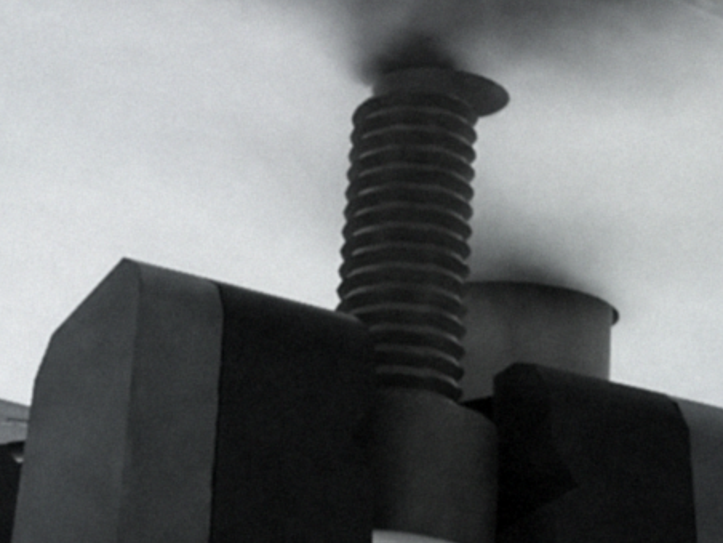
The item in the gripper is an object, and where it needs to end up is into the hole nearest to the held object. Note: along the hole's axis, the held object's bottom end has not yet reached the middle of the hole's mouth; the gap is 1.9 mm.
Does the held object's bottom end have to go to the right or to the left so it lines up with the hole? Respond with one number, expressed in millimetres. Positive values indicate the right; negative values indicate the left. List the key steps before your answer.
Leading end at (415, 112), hole at (440, 95)
Gap along the axis ≈ 1.9 mm
Pushed straight in, it lands at (417, 84)
Its miss has a component of 23.6 px to the left
Scale that way ≈ 15.32 px/mm
Offset = 23.6 / 15.32 = 1.5 mm
Final answer: 1.5
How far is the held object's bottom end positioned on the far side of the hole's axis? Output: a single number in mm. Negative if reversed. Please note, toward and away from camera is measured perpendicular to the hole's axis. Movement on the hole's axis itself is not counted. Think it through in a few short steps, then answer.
Leading end at (415, 112), hole at (440, 95)
Gap along the axis ≈ 1.9 mm
Pushed straight in, it lands at (417, 84)
Its miss has a component of 9.4 px nearer to the camera
Scale that way ≈ 5.66 px/mm
Offset = 9.4 / 5.66 = 1.7 mm
Final answer: -1.7
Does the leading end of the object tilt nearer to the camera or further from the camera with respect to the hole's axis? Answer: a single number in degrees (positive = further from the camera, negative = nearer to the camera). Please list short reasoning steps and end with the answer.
Leading end at (415, 112)
20 mm back along its center line: (393, 416)
If it were straight, that would be at (392, 421)
The difference has a component of 4.9 px nearer to the camera
At about 3.85 px/mm, that's 4.9 / 3.85 = 1.3 mm
Its tail end leans asin(1.3 / 20) = 4° that way, so its leading end points further from the camera
Final answer: 4
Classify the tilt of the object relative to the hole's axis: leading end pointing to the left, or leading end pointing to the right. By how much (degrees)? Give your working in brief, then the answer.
Leading end at (415, 112)
20 mm back along its center line: (393, 416)
If it were straight, that would be at (392, 421)
The difference has a component of 0.7 px to the right
At about 16.61 px/mm, that's 0.7 / 16.61 = 0.0 mm
Its tail end leans asin(0.0 / 20) = 0° that way
Final answer: 0°
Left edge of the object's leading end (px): (351, 107)
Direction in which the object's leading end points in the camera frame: [0.09, -0.86, 0.50]
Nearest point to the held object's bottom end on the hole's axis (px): (438, 123)
